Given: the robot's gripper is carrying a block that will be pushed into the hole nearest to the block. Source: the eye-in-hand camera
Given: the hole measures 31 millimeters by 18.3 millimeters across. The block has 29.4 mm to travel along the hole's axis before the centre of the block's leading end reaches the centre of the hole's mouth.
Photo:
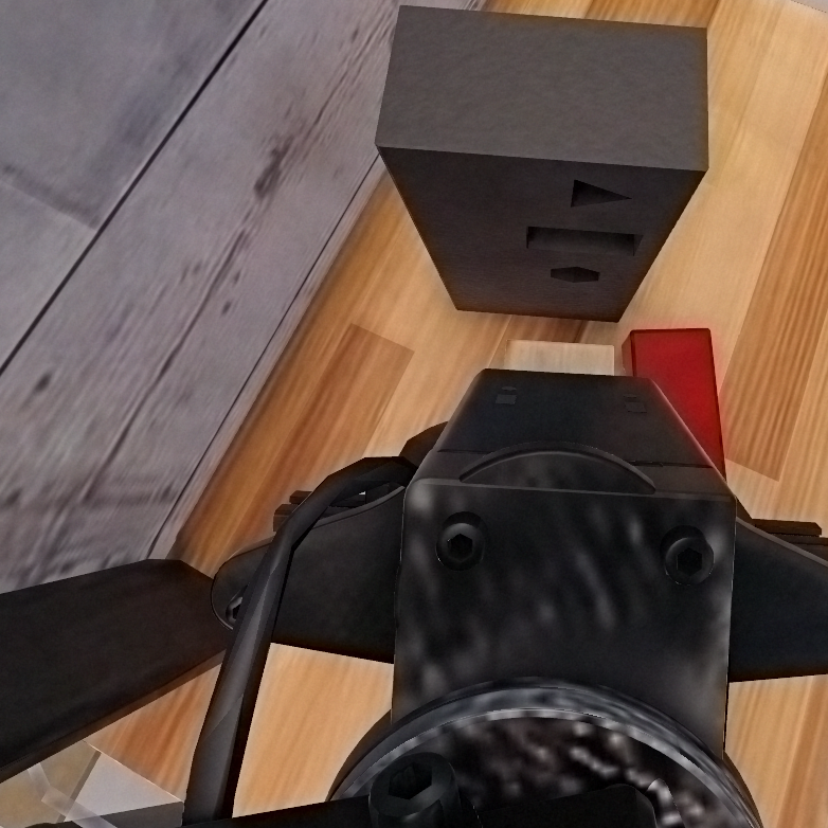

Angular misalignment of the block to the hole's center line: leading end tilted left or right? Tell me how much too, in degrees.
left, 1 degree

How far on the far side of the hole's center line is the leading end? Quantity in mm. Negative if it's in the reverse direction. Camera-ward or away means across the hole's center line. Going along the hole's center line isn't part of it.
+8.4

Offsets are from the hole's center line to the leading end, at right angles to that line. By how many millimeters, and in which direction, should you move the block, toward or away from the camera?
8.4 mm toward the camera

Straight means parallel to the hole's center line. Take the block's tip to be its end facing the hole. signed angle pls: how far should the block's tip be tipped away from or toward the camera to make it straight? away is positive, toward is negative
-17°

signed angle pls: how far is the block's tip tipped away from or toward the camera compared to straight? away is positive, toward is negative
+17°

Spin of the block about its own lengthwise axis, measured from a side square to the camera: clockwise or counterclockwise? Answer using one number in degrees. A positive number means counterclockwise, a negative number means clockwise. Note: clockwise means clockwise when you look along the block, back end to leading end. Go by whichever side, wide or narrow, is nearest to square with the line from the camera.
-1

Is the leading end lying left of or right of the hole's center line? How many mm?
left, 4.5 mm

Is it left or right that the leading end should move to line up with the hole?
right
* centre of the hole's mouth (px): (582, 242)
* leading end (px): (559, 352)
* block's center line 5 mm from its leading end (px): (558, 369)
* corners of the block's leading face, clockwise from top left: (506, 336), (613, 343), (607, 368), (508, 361)
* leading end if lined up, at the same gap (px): (576, 348)
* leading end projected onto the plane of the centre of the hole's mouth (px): (565, 250)
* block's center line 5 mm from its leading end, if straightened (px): (557, 371)
